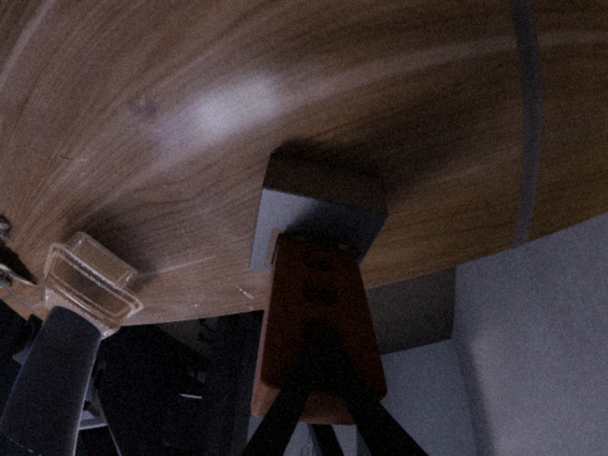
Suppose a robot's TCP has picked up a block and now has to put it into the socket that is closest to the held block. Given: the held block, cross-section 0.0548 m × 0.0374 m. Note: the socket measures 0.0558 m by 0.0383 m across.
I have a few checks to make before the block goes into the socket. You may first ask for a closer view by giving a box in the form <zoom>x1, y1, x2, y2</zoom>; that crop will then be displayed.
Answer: <zoom>110, 106, 460, 456</zoom>
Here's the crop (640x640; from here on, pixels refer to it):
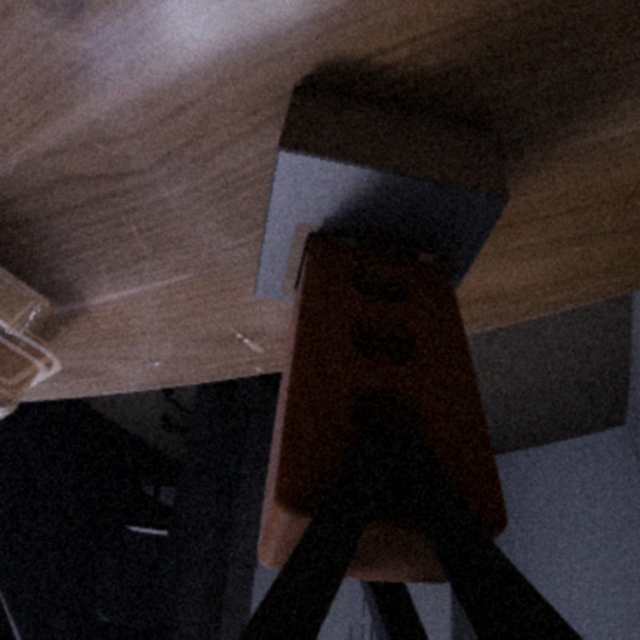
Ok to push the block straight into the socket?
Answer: Not yet. Swing the block's back end 14° away from the viewer, pivoting on its leading end. Shift the block 1.7 mm away from the viewer. Then guide it straight in.
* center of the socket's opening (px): [368, 276]
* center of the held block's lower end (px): [369, 287]
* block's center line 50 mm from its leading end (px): [372, 380]
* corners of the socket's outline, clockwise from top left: [308, 230], [450, 257], [418, 314], [293, 292]
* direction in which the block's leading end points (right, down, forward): [0.00, -0.49, 0.87]
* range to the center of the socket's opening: 21.0 cm
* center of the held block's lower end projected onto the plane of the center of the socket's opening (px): [369, 273]
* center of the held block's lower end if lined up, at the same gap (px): [368, 290]
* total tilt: 14°
